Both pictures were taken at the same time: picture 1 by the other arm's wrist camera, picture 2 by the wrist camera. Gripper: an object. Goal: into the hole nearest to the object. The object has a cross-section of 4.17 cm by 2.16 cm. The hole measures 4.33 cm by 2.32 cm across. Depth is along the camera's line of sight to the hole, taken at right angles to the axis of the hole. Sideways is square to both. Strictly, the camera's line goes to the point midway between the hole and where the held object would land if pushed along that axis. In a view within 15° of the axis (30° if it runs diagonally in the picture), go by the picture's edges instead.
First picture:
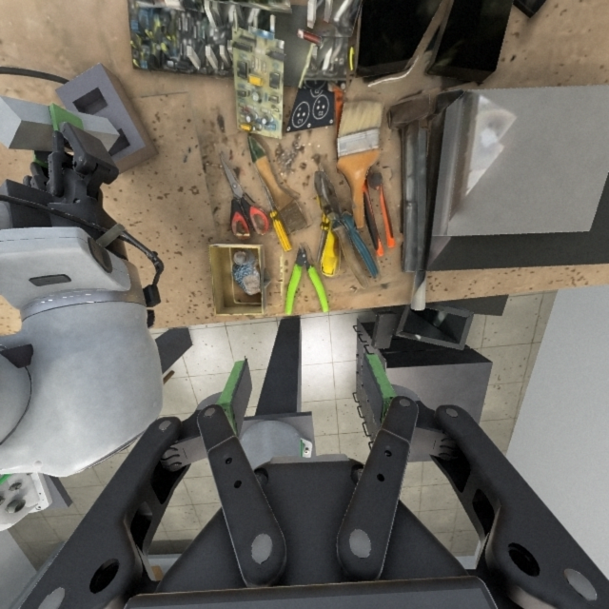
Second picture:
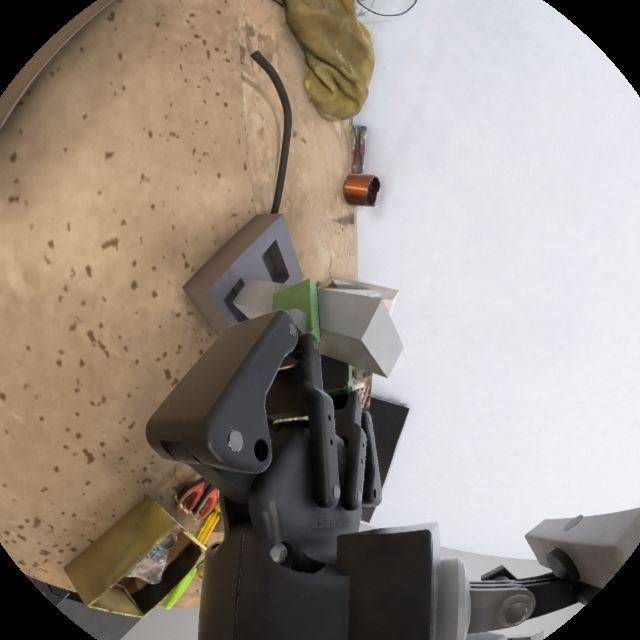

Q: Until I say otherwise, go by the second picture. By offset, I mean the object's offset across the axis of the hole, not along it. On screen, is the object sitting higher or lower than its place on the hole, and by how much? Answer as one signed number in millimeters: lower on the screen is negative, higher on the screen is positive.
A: +2.4 mm
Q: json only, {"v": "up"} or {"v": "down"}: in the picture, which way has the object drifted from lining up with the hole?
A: {"v": "up"}
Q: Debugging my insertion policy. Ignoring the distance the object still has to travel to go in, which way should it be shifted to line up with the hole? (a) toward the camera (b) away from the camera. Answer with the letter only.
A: a
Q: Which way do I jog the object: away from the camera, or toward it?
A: toward
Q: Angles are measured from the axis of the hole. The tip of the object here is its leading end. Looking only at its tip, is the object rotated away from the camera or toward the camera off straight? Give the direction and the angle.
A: Away from the camera, 17°
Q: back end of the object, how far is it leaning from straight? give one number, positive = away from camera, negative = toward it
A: -17°
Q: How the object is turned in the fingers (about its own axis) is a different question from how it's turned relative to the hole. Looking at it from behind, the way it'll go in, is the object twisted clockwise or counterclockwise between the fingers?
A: counterclockwise
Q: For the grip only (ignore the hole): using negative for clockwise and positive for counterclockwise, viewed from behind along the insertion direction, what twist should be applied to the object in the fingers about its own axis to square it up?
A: -3°
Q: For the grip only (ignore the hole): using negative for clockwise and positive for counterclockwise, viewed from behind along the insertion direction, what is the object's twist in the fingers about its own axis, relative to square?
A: 3°
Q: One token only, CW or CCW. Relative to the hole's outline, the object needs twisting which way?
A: CW
